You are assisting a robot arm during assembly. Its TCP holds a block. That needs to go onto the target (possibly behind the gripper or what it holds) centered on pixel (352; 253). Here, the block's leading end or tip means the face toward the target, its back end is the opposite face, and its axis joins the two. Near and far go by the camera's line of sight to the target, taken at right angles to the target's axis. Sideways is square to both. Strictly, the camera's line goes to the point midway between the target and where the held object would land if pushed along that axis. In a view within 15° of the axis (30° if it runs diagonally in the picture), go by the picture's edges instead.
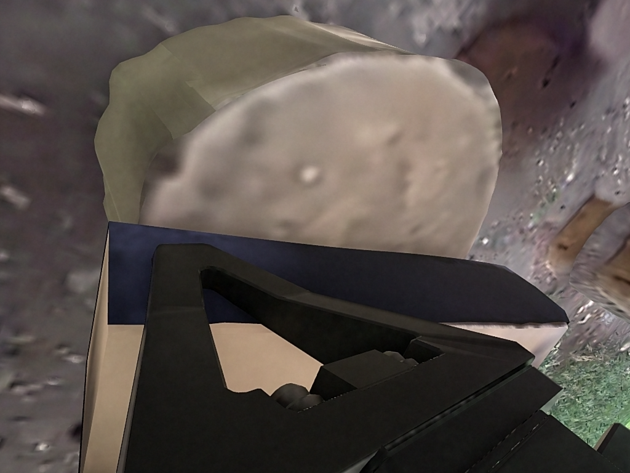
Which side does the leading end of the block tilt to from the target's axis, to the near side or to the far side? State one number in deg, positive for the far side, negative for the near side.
+7

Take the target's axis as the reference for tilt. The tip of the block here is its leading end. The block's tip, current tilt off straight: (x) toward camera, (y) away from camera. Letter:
y

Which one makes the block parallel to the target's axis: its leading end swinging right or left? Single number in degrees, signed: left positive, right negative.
+1

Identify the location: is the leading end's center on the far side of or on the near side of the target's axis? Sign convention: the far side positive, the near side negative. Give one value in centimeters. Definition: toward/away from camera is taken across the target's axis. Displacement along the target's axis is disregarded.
+0.60

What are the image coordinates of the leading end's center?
(343, 300)

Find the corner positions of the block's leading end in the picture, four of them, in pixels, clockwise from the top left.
(109, 212), (502, 263), (454, 341), (86, 359)

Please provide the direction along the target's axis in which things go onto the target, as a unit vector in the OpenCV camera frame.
[-0.48, -0.54, 0.69]

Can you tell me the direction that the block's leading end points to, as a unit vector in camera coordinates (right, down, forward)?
[-0.41, -0.48, 0.77]

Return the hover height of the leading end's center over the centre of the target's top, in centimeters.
1.08

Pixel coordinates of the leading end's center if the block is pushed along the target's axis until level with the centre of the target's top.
(331, 284)
